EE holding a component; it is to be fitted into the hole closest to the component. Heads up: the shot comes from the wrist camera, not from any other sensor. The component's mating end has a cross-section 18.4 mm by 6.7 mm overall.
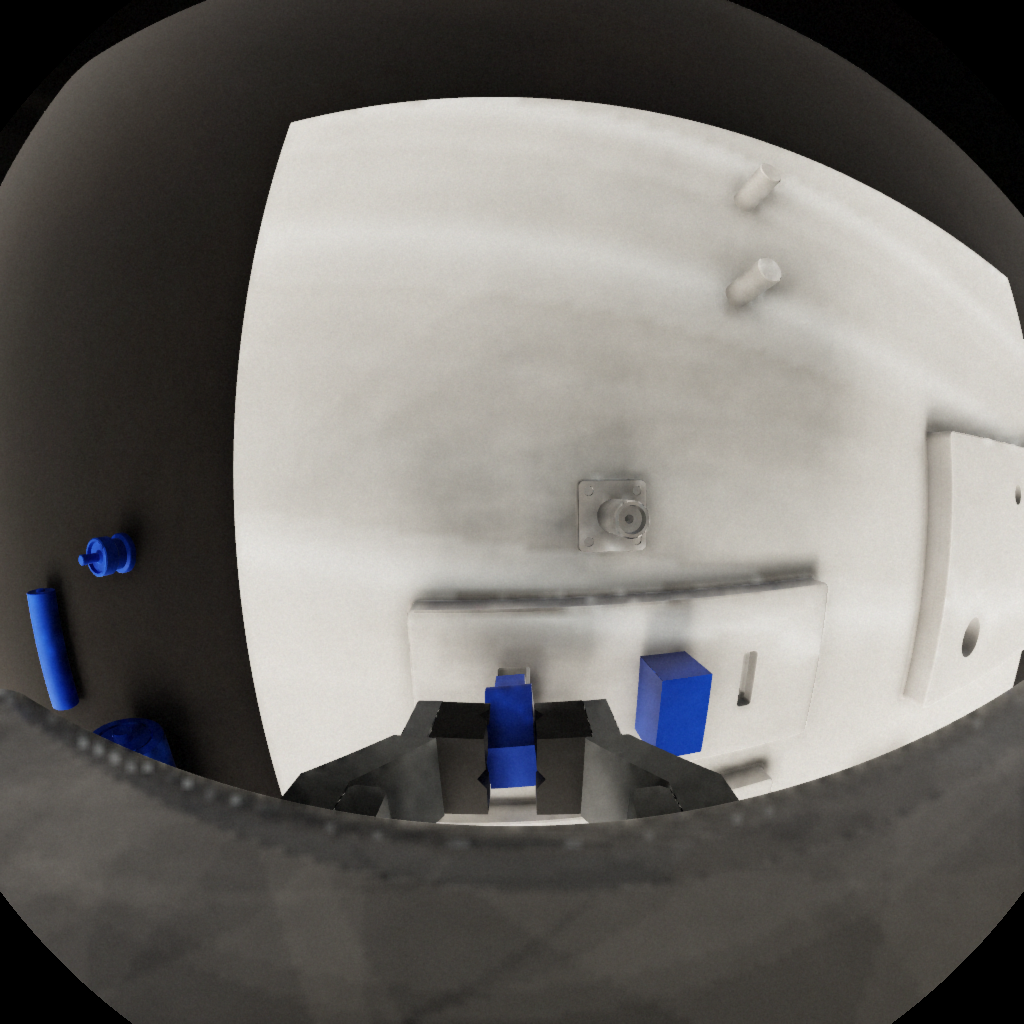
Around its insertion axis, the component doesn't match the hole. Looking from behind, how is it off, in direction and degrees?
Counter-clockwise by 5°

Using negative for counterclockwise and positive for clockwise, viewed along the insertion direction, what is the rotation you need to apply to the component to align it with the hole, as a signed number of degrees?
+5°

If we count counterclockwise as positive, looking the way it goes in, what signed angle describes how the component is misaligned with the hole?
5°

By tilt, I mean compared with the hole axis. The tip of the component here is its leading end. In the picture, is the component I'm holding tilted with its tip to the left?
No

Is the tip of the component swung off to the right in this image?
Yes.

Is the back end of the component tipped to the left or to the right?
left

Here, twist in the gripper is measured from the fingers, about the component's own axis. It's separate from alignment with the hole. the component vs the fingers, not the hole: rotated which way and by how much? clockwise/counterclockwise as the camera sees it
counterclockwise, 5°

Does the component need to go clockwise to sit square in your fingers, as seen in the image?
Yes

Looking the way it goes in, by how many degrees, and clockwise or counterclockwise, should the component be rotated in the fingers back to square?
It should be rotated 5° clockwise back to square.
